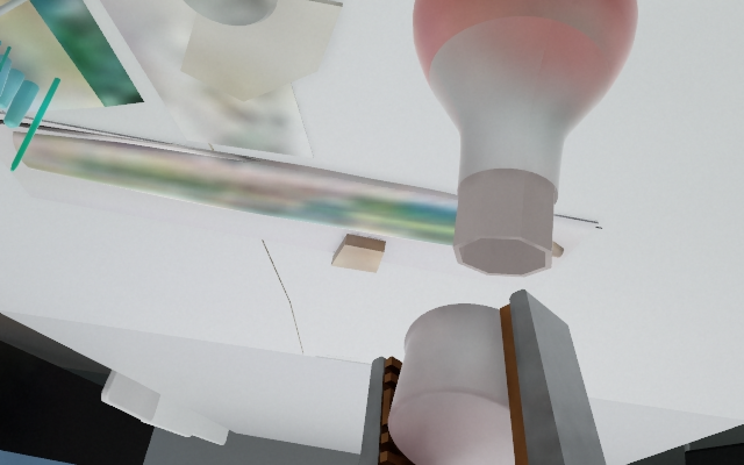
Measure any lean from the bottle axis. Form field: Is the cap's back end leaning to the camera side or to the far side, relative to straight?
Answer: The back end leans 28° to the camera side.
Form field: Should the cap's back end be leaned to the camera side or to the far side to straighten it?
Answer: The back end should be leaned 28° to the far side.
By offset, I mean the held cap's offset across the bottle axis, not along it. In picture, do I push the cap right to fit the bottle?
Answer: Yes
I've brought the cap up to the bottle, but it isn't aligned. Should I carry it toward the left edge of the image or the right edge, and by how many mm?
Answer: The right edge, 4.5 mm
